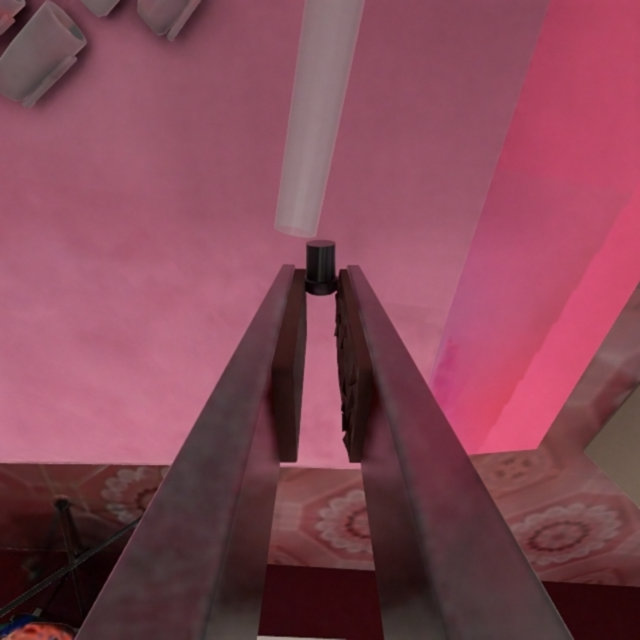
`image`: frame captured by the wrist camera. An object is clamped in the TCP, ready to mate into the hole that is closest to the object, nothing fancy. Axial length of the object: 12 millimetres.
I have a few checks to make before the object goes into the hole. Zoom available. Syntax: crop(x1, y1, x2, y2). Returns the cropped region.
crop(250, 160, 380, 290)
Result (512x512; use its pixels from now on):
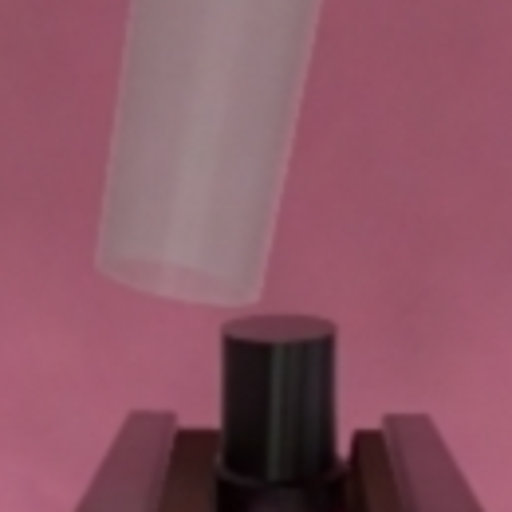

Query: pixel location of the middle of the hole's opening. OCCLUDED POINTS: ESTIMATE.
[177, 280]

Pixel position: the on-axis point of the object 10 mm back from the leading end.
[279, 486]

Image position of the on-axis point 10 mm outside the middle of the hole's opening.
[149, 443]

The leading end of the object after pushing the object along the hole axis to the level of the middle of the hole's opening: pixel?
[283, 302]

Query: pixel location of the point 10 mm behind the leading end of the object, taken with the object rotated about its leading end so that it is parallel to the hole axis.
[244, 482]

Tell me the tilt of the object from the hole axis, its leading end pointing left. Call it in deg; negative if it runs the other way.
13

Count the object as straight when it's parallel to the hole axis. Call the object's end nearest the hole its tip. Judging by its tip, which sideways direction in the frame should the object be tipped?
Right

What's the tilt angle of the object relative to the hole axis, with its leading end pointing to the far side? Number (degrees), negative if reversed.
0

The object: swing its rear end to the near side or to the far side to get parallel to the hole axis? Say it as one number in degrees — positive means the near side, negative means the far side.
0
